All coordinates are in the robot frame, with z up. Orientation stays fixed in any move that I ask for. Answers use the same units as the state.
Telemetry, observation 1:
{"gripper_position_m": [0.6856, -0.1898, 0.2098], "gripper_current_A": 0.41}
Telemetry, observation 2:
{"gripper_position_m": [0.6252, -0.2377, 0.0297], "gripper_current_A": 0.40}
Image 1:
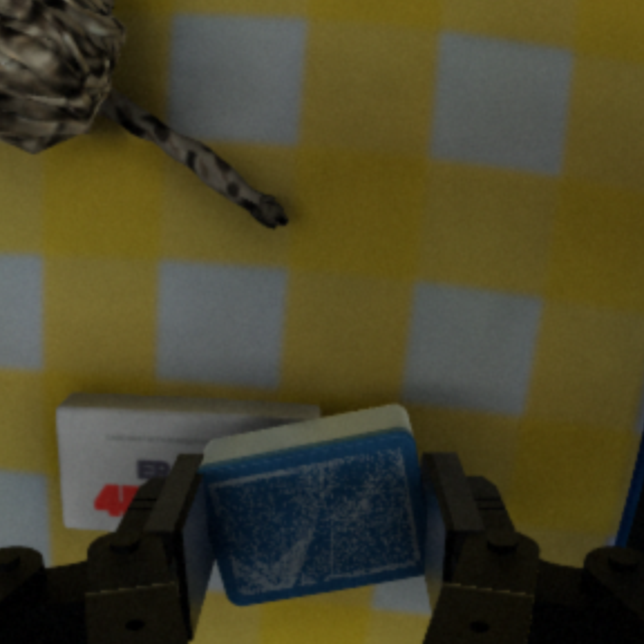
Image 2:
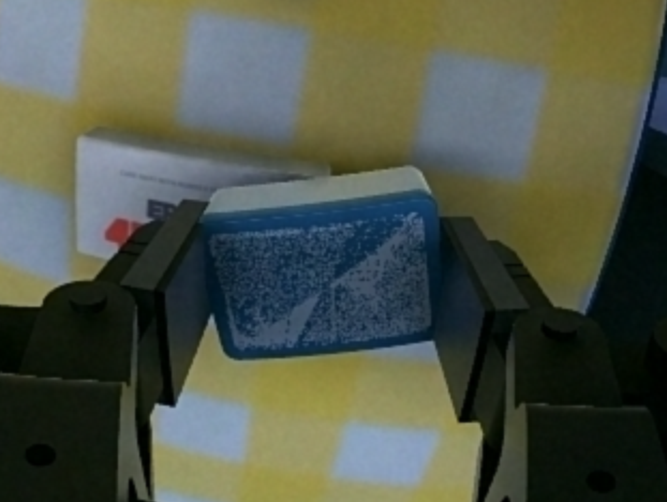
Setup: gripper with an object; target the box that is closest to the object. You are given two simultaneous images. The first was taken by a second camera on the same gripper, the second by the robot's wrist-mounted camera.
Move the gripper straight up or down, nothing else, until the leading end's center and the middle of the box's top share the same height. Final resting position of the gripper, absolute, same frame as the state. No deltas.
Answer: [0.6252, -0.2377, 0.0236]

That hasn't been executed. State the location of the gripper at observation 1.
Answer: [0.6856, -0.1898, 0.2098]

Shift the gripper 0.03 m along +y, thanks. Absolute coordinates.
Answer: [0.6252, -0.2077, 0.0297]
